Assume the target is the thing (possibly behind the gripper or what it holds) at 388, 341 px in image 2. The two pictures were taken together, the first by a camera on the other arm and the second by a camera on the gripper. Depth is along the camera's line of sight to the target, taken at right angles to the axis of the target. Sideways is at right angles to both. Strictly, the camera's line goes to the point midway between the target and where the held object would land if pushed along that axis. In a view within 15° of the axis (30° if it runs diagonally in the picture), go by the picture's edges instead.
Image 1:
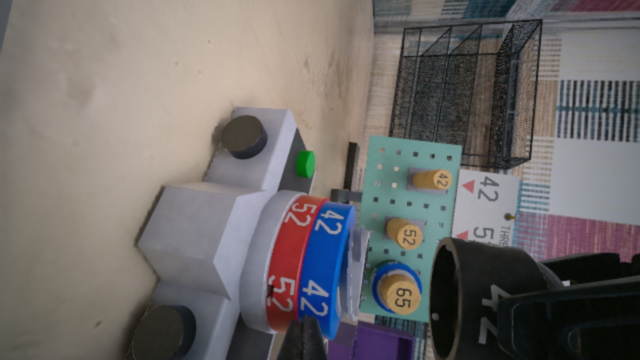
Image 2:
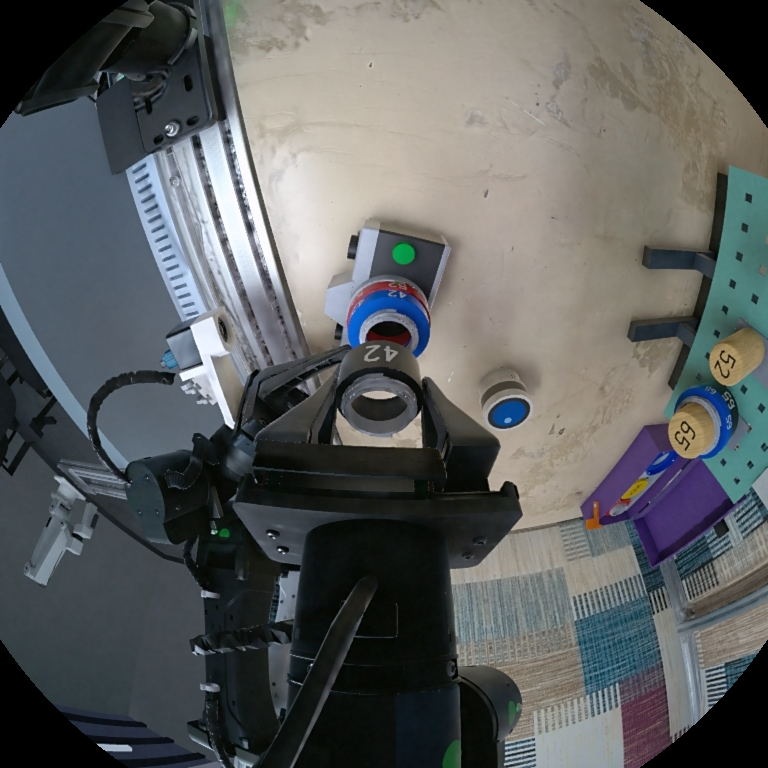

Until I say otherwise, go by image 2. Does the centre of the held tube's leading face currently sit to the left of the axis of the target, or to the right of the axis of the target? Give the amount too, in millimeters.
4.9 mm left

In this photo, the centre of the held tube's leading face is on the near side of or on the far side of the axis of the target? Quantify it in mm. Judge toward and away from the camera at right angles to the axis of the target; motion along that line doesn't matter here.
3.1 mm to the far side

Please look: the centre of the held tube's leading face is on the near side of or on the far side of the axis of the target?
far side
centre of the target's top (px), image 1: [364, 272]
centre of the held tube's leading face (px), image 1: [441, 297]
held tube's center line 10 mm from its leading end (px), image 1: [467, 302]
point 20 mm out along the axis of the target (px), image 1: [409, 281]
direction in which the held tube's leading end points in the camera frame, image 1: [-0.97, -0.12, 0.23]
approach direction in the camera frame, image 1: [-0.96, -0.12, 0.25]
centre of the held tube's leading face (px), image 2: [380, 373]
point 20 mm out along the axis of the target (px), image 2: [388, 358]
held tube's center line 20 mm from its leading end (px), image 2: [379, 394]
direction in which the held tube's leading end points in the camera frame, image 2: [0.01, -0.65, 0.76]
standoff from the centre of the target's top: 32.2 mm
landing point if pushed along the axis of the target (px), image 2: [381, 344]
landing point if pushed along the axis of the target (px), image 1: [362, 280]

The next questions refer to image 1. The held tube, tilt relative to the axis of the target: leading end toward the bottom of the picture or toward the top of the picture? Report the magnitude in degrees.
0.5 degrees down

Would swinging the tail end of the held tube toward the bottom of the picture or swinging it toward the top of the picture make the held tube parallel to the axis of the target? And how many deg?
0.5 degrees down
